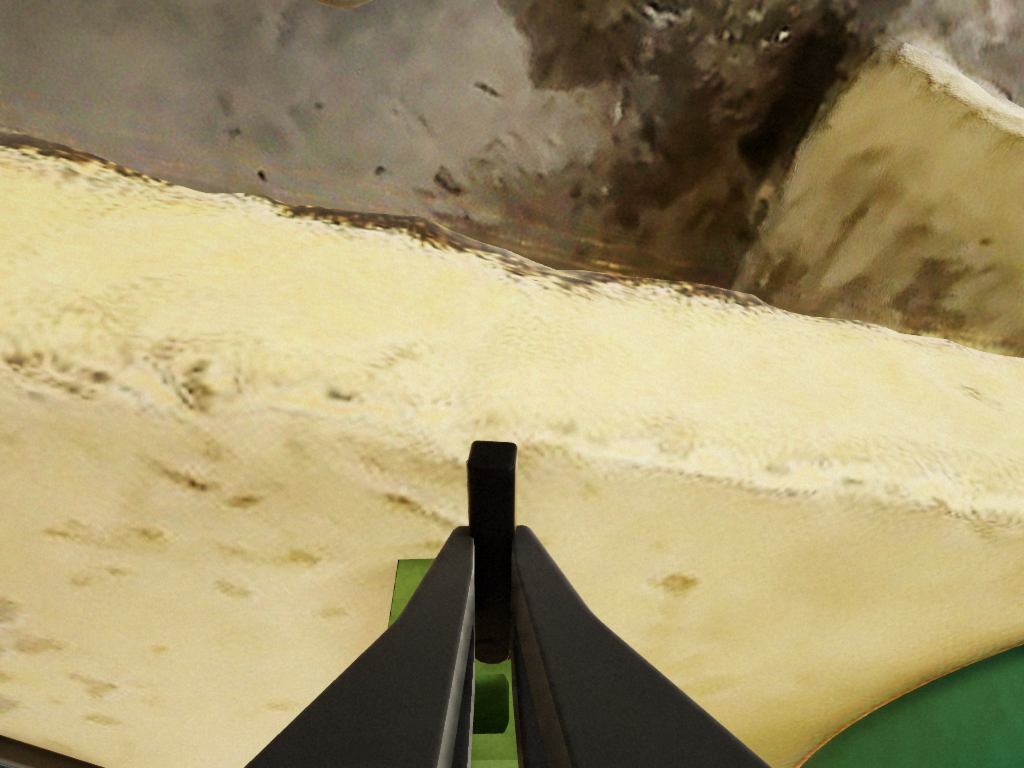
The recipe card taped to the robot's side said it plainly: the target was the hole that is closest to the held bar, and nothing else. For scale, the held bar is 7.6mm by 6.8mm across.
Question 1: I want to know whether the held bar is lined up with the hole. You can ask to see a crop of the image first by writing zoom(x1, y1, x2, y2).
zoom(330, 488, 610, 768)
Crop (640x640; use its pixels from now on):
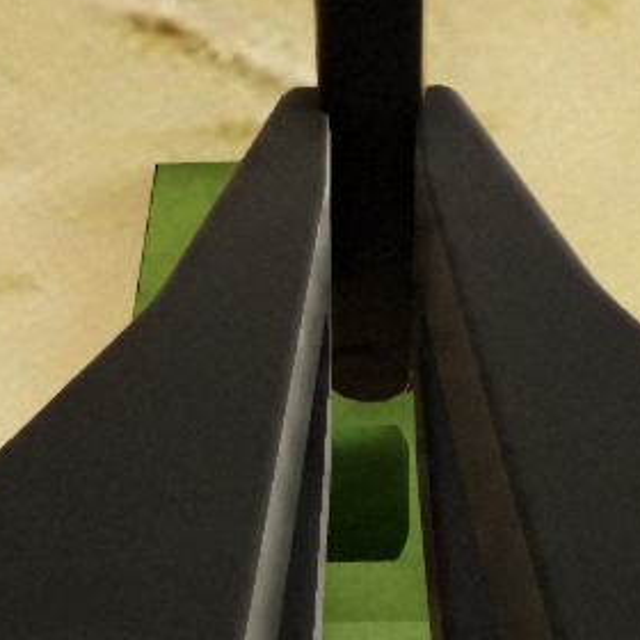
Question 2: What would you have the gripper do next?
Swing the held bar's back end 5° left and 5° towards the camera, pivoting on its leading end. Turn it 5° counterclockwise, as seen from its back end. Move the held bar 4.8 mm left and 1.7 mm towards the camera. Then slide it straight in.
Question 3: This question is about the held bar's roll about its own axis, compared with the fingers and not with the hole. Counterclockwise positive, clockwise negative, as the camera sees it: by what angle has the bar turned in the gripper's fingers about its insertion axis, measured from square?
-7°
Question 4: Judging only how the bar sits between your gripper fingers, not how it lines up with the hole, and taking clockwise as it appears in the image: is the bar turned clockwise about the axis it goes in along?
Yes
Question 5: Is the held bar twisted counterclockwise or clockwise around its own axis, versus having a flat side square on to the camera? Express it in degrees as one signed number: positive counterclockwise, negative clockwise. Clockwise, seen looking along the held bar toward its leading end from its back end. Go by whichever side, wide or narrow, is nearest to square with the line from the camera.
-7
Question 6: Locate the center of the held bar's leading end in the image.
(376, 367)
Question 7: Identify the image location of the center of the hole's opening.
(336, 492)
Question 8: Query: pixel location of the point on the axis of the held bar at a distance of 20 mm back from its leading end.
(374, 199)
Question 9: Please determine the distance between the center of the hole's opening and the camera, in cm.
14.7 cm
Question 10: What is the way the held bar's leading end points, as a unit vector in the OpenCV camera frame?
[-0.01, 0.83, 0.56]
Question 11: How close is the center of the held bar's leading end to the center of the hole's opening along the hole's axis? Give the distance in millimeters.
15.7 mm
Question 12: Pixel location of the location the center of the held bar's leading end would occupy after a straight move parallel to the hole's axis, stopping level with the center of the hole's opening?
(388, 460)
